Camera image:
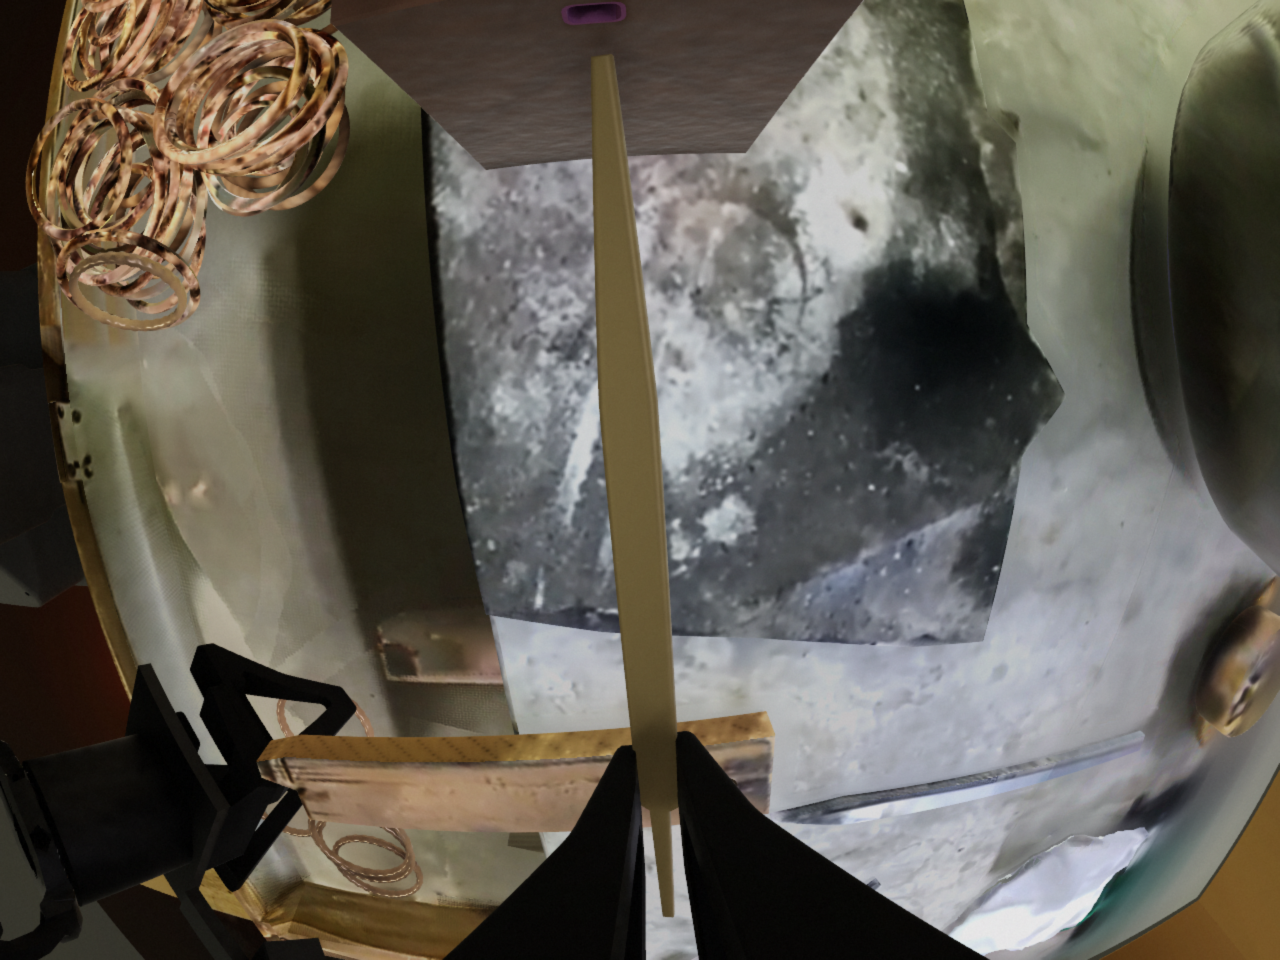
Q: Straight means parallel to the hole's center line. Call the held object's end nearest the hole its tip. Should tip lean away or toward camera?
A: away

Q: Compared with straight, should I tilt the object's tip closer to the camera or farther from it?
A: Farther from the camera.

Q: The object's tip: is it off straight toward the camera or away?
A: Toward, by 8.5°.

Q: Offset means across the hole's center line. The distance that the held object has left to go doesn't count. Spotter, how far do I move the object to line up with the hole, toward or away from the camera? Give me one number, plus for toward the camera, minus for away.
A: +7.9 mm

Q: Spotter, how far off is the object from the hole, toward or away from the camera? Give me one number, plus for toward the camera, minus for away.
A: -7.9 mm

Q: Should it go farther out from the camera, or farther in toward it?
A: Farther in toward the camera, 7.9 mm.

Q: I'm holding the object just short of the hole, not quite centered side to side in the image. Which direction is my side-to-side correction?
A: Leftward.

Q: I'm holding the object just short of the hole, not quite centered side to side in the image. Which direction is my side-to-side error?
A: Rightward.
